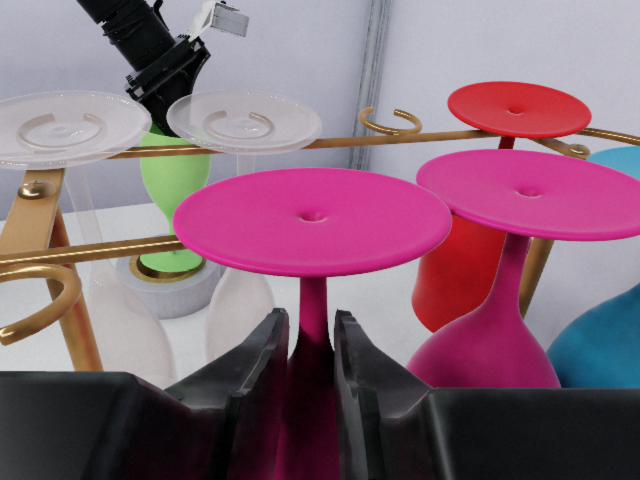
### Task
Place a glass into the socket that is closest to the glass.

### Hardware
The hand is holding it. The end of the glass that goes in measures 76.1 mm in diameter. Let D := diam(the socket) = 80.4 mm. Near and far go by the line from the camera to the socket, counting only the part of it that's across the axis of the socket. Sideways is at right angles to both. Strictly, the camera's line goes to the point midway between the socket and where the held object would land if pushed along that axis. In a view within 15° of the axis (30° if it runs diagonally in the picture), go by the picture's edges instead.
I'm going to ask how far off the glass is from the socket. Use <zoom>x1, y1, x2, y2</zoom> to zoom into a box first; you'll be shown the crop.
<zoom>90, 40, 350, 300</zoom>
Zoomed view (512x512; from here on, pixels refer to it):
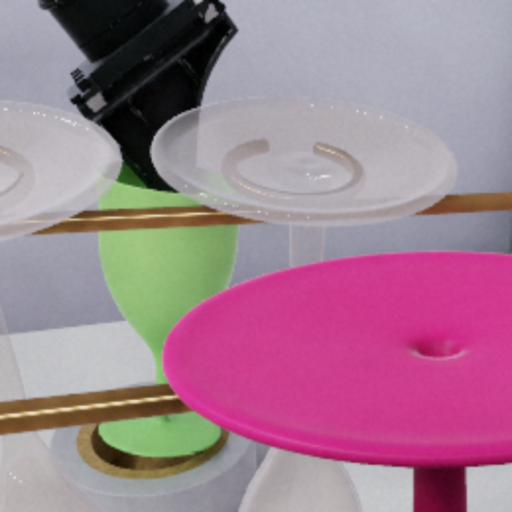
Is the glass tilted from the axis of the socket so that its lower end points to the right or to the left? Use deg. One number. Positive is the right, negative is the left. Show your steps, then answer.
Lower end at [161, 430]
50 mm back along its center line: [164, 360]
If it were straight, that would be at [152, 365]
The difference has a component of 12.9 px to the right
At about 1.67 px/mm, that's 12.9 / 1.67 = 7.7 mm
Its rear end leans asin(7.7 / 50) = 9° that way, so its lower end points to the left
Answer: -9
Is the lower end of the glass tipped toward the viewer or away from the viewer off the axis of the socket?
toward
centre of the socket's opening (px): [155, 432]
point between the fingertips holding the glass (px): [195, 203]
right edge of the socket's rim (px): [216, 423]
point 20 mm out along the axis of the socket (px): [151, 408]
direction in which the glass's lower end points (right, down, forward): [-0.17, 0.90, 0.39]
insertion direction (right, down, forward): [-0.08, 0.83, 0.56]
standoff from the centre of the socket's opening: 9.1 mm
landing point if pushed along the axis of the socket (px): [162, 441]
